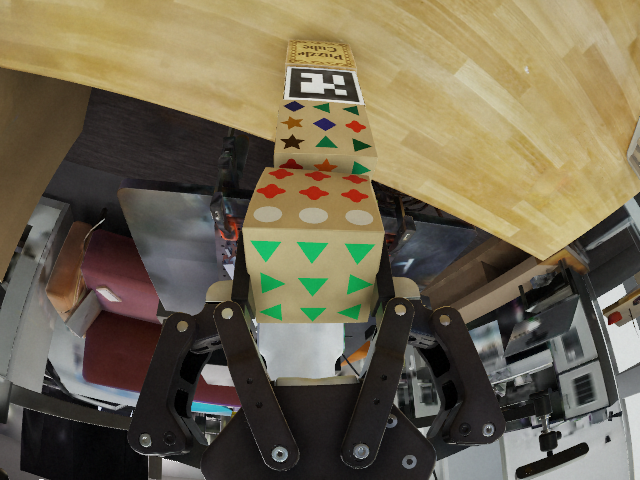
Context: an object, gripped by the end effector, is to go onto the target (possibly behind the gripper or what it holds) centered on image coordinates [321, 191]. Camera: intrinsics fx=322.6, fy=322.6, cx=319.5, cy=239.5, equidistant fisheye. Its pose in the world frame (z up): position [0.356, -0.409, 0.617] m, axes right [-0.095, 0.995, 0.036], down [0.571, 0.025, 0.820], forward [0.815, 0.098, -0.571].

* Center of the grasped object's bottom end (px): (311, 215)
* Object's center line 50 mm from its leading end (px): (313, 273)
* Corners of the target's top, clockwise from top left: (273, 152), (379, 158), (359, 222), (274, 220)
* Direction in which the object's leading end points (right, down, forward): [-0.04, -0.59, 0.81]
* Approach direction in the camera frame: [-0.04, -0.82, 0.57]
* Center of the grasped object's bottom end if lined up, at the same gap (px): (322, 210)
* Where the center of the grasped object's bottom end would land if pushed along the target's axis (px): (311, 195)
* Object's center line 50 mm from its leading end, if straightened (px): (314, 295)

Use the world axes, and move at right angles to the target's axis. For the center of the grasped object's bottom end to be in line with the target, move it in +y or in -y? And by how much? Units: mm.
+y, 6 mm

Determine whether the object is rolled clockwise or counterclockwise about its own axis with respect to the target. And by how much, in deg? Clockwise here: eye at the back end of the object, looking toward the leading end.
Clockwise, 1 deg

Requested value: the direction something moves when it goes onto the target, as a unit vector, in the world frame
[0.00, 0.00, -1.00]

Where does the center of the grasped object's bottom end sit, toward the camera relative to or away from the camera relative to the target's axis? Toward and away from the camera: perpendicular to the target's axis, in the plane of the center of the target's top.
Away

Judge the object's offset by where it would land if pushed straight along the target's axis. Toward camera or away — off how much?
3 mm away from the camera.

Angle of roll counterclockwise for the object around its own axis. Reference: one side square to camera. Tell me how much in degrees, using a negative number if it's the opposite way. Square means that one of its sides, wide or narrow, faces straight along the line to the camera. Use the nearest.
-7

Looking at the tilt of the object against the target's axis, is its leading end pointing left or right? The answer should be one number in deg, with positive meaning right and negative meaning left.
-1

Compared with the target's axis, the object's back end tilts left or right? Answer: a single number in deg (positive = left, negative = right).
-1

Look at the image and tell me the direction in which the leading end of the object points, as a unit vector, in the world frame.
[0.33, 0.03, -0.94]

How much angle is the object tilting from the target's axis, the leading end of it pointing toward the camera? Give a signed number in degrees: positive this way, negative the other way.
-19

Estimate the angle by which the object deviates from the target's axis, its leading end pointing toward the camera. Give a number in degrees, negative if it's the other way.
-19

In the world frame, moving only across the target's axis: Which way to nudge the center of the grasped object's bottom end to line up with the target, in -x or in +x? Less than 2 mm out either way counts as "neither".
-x

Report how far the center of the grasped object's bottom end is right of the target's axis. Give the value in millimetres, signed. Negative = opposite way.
-6
